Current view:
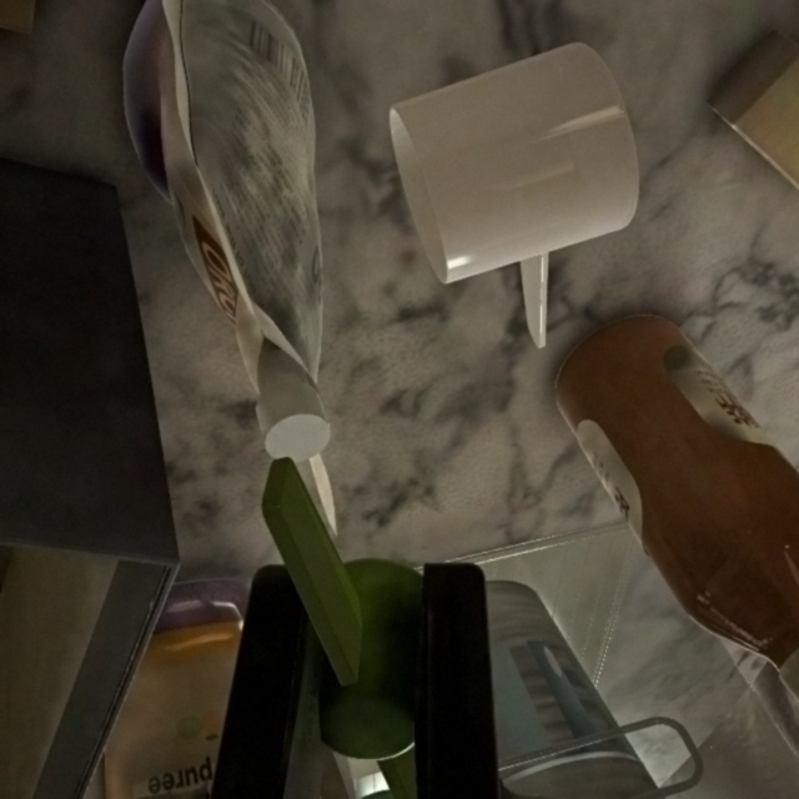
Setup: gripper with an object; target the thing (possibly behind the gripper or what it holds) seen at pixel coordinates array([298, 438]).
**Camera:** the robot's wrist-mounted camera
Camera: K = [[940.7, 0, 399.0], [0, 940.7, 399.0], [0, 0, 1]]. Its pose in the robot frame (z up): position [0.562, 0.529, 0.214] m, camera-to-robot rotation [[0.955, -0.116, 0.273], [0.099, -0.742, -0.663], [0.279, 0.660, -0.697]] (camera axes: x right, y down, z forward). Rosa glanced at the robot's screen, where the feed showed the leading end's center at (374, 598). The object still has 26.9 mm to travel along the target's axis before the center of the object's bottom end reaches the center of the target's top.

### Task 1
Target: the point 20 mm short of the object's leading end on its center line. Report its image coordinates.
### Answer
(364, 726)
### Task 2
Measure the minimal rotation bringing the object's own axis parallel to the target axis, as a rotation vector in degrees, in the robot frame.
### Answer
[9, 19, 0]
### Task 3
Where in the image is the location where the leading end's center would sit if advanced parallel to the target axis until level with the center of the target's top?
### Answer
(328, 454)
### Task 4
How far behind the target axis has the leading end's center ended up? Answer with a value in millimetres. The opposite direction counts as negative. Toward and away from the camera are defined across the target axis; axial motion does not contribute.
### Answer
5.2
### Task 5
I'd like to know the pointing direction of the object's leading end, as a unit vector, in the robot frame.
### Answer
[0.32, -0.15, -0.94]
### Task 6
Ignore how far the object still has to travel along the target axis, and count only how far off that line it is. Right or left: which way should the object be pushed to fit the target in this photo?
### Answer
It should be pushed to the left.
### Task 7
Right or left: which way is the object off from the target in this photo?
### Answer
It's off to the right.
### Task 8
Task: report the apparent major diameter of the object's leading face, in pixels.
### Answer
131 px
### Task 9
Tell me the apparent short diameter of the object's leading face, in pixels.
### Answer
93 px
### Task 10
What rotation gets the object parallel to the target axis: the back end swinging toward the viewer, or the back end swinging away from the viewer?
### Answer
Away
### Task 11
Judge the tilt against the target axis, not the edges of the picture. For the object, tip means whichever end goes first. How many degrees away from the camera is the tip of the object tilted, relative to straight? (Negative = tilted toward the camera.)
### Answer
13°
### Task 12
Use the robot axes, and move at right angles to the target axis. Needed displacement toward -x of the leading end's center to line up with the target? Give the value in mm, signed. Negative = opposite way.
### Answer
4.7
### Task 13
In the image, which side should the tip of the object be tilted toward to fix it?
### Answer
Left
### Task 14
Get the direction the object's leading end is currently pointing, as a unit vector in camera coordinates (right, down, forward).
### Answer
[0.03, -0.55, 0.84]
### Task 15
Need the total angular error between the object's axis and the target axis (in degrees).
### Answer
21°
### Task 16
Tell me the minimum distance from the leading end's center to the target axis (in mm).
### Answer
6.3 mm
